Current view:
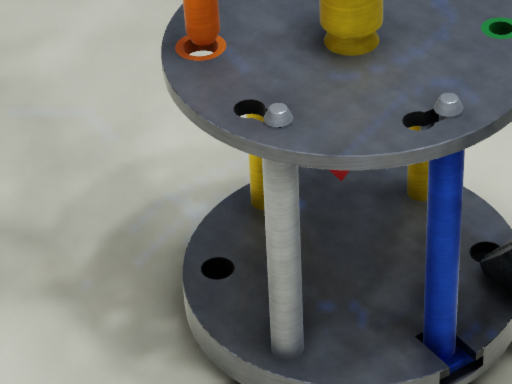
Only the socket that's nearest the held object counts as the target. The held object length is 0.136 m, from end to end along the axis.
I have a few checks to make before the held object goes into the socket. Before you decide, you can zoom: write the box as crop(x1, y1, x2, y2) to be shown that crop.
crop(160, 0, 260, 100)
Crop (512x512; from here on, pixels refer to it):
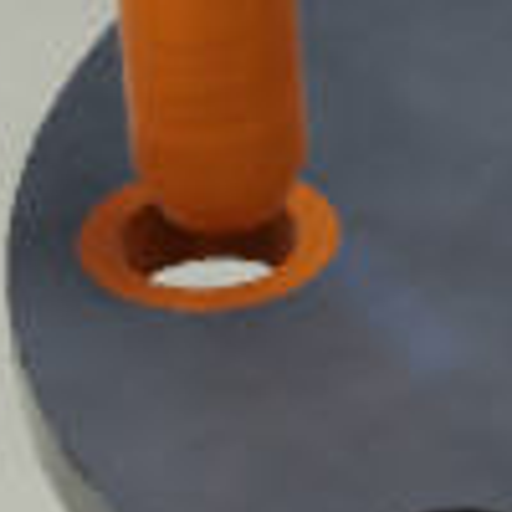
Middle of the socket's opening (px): (208, 237)
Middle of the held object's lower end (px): (224, 198)
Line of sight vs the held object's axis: 56.7°
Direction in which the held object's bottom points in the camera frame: [0.05, 0.78, 0.63]
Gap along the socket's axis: 4.7 mm

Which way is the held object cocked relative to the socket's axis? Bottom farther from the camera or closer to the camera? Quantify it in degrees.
Farther, 0.4°

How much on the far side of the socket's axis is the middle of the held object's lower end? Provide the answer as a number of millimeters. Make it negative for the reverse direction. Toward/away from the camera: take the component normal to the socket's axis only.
-2.6
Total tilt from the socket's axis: 0.7°
